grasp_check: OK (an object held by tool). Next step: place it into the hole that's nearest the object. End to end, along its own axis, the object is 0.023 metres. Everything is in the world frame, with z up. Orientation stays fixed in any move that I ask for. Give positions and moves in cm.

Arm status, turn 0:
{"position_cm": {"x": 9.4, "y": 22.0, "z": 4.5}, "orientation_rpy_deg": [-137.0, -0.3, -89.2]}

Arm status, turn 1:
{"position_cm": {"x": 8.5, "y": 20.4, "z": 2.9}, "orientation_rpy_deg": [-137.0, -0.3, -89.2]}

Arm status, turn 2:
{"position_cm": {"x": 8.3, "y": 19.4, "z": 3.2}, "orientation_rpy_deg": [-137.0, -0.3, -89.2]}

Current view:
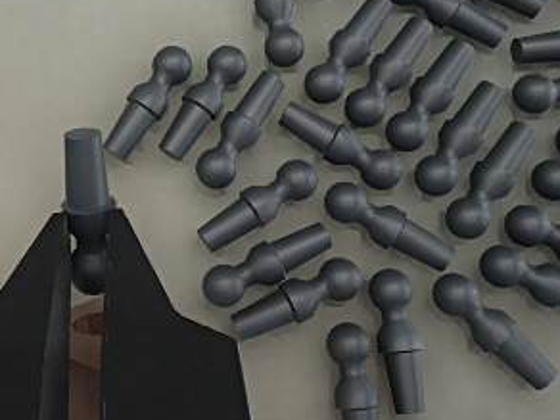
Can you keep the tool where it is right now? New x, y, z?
{"x": 8.3, "y": 19.4, "z": 3.2}
